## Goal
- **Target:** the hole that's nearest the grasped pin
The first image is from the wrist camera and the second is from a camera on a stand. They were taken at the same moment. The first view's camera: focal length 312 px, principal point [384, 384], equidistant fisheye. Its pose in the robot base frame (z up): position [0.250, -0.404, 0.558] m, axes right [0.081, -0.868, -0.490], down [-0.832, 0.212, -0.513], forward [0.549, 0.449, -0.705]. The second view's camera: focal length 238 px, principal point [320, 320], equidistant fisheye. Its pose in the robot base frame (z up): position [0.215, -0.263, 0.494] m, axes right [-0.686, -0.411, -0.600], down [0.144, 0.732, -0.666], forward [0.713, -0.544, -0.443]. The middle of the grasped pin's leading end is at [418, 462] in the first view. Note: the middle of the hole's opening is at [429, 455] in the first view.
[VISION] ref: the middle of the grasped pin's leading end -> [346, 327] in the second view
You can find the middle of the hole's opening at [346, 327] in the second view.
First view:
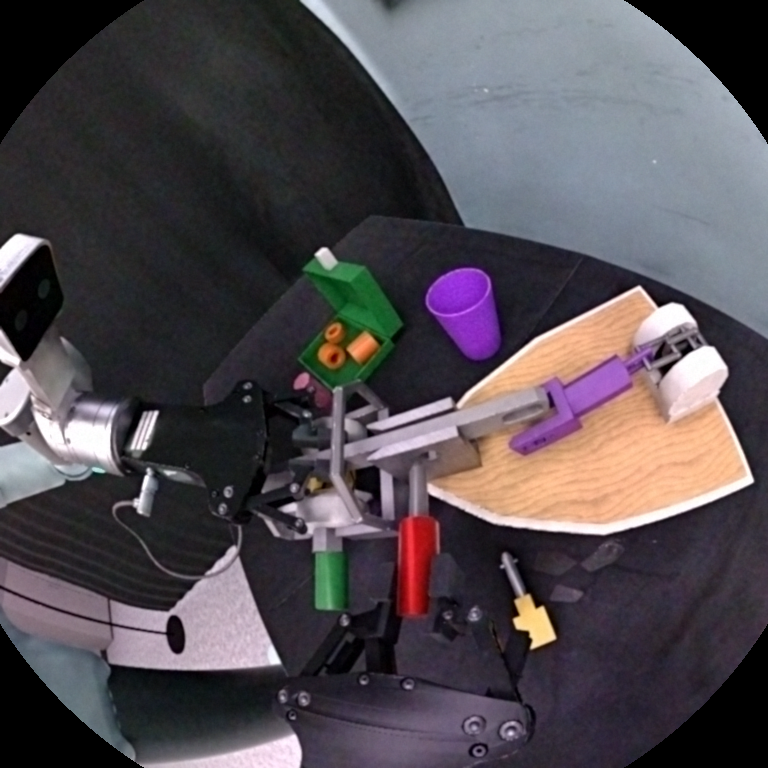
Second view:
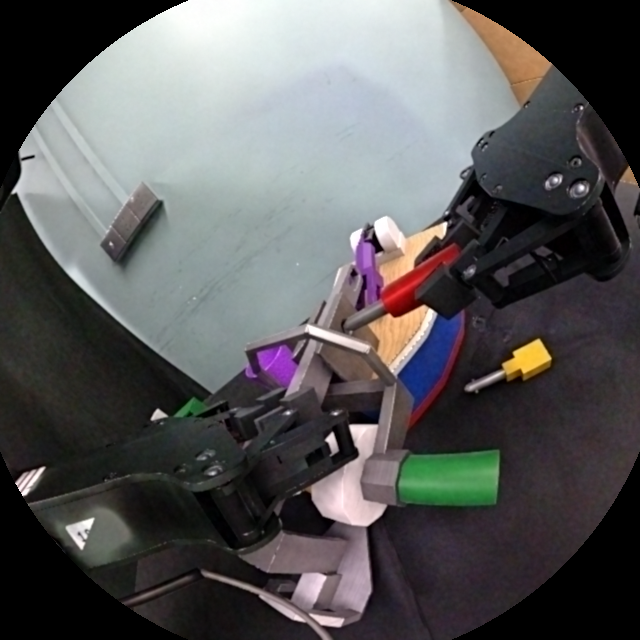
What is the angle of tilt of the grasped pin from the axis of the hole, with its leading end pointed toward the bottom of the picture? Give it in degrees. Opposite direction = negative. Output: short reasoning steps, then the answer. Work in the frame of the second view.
Leading end at [346, 327]
30 mm back along its center line: [385, 305]
If it were straight, that would be at [392, 314]
The difference has a component of 10.1 px toward the top of the picture
At about 1.96 px/mm, that's 10.1 / 1.96 = 5.2 mm
Its tail end leans asin(5.2 / 30) = 10° that way, so its leading end points toward the bottom of the picture
So: 10
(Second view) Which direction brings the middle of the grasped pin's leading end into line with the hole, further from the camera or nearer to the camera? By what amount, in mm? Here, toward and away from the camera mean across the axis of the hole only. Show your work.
The second view: leading end at [346, 327], hole at [346, 327]
The first view: leading end at [418, 462], hole at [429, 455]
Let g be the gap along the axis, d the offset away from the second view's camera, and s the offset downward in the second view
s ≈ 0.0 mm
In the second view it looks -0.2 mm out along the axis: 0.84 g + 0.55 d = -0.2
In the first view it looks -6.3 mm across the axis (right is positive): 0.94 d - 0.35 s = -6.3
Solving: g = 4.2 mm, d = -6.7 mm
So: 6.7 mm further
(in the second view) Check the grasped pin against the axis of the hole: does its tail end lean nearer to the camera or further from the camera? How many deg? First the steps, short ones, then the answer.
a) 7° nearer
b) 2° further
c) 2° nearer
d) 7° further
If it were straight, the grasped pin would be seen about 57° from end-on
It's seen about 50° from end-on
Its tail end leans 57 - 50 = 7° nearer to the camera, so its leading end points further from the camera
So: a
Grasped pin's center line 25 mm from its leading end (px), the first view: [418, 506]
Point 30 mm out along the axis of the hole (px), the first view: [436, 511]
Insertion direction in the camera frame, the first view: [-0.04, -0.80, 0.60]
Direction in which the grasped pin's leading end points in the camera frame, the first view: [0.05, -0.67, 0.74]
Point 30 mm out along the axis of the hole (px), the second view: [390, 315]
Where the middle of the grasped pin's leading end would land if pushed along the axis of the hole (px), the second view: [340, 329]
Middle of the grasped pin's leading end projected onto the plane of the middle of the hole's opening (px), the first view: [417, 455]
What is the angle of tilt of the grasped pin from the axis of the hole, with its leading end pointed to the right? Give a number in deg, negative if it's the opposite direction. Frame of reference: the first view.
4
